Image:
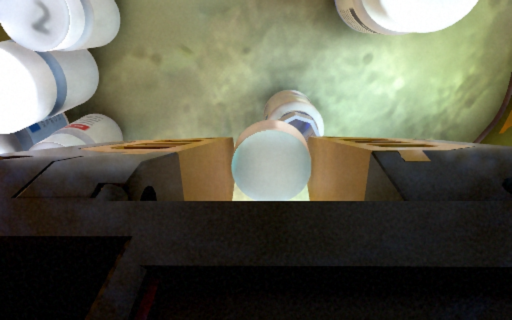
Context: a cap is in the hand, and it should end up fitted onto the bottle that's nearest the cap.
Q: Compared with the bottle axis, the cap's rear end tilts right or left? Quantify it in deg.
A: left, 2°
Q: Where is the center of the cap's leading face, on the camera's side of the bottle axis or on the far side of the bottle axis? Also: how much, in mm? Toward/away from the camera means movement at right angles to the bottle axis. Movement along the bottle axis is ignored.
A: camera's side, 6.1 mm
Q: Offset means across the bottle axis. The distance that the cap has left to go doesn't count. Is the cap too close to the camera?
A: Yes.
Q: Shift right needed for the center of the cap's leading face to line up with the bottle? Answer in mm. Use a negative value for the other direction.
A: 10.4
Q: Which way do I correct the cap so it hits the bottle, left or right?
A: right
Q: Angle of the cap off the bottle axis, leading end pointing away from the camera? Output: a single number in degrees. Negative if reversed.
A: -2
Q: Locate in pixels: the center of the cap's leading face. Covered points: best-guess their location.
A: (271, 155)
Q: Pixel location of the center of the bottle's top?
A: (297, 138)
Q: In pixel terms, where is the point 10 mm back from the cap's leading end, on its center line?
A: (271, 167)
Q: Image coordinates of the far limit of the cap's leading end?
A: (279, 187)
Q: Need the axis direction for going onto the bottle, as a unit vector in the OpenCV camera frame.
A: [0.00, -0.34, 0.94]
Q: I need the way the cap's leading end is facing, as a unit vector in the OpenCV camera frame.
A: [0.03, -0.38, 0.93]
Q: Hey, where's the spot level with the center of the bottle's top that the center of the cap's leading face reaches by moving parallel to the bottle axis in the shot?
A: (268, 130)
